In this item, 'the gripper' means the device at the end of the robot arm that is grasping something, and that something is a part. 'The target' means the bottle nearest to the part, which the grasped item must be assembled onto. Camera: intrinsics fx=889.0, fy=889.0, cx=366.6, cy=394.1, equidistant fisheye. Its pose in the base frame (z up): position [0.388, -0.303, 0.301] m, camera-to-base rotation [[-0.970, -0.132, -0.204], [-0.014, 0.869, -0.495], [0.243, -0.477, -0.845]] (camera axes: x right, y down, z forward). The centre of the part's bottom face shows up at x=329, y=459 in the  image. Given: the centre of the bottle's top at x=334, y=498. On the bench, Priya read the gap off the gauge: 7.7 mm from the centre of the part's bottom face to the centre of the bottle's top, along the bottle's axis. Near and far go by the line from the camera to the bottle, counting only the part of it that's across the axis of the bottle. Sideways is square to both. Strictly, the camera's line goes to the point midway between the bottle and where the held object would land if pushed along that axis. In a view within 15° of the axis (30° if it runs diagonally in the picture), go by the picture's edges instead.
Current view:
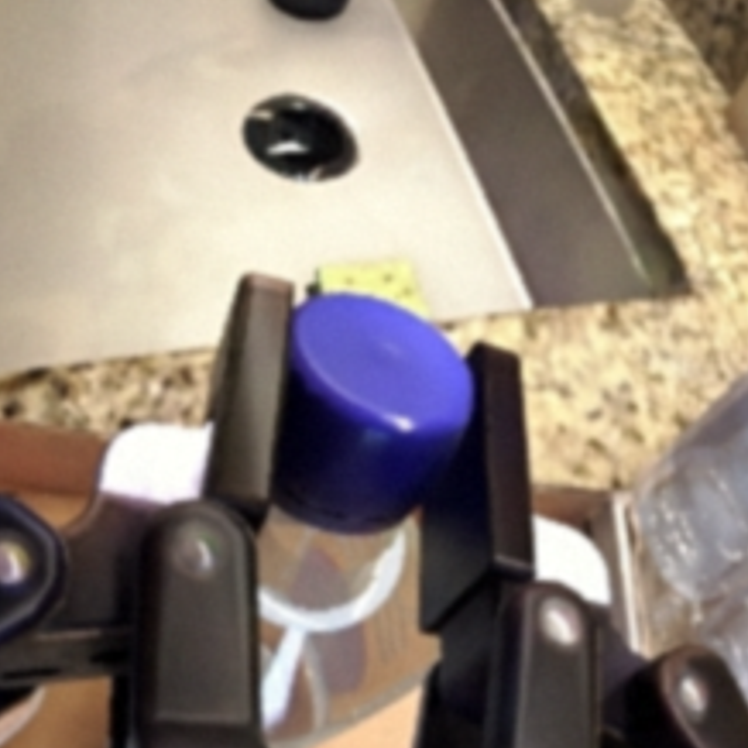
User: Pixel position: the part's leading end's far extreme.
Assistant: x=359, y=404

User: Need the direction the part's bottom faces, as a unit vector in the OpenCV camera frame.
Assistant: [-0.37, 0.70, 0.61]

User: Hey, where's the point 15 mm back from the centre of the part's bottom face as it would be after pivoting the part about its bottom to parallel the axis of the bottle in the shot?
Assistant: x=352, y=413

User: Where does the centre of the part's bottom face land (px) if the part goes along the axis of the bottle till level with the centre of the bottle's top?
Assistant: x=319, y=479

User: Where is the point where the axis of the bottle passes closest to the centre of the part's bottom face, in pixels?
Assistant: x=345, y=479

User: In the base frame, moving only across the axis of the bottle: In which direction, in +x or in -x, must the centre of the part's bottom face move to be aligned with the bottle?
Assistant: -x

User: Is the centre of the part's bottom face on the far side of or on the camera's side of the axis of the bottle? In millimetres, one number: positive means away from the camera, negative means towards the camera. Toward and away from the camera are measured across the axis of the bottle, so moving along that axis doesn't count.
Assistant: 2

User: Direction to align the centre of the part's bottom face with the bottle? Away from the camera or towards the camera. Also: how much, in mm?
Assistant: 2 mm towards

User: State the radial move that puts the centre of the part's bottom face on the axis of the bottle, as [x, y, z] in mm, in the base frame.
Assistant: [-2.5, 2.9, 0.0]

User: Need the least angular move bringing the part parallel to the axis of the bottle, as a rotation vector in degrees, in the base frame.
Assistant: [-18, 8, 0]

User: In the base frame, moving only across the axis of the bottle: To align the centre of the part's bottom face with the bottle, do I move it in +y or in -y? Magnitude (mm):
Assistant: 3 mm +y

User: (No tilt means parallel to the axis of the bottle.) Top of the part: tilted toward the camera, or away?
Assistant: Away

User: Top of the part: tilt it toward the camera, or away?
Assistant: Toward

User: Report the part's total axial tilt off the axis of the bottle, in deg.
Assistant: 20
